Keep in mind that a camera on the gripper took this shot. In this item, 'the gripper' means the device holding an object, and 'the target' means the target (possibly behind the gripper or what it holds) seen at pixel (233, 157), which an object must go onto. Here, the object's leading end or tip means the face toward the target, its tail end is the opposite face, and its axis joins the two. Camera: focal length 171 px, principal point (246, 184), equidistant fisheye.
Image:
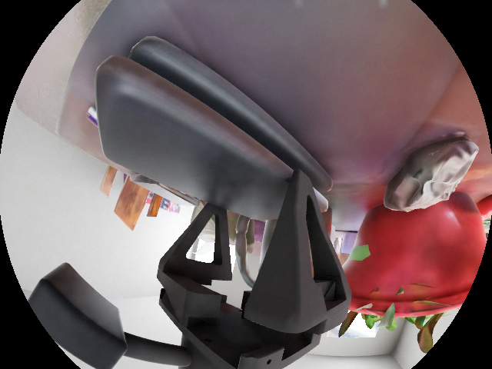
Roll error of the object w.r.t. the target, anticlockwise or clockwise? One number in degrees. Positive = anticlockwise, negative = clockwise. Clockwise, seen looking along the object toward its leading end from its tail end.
0
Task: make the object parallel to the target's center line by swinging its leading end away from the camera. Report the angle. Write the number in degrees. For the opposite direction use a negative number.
-7
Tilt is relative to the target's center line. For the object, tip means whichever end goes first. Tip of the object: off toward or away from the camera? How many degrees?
Away, 7°
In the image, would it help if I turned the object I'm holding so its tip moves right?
Yes
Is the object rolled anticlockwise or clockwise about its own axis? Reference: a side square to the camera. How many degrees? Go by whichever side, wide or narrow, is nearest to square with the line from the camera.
30° clockwise
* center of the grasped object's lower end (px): (219, 171)
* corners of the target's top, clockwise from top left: (132, 39), (335, 191), (267, 197), (116, 124)
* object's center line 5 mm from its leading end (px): (217, 178)
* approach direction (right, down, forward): [0.19, -0.93, 0.32]
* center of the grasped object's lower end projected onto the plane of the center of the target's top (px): (224, 154)
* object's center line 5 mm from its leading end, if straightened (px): (217, 178)
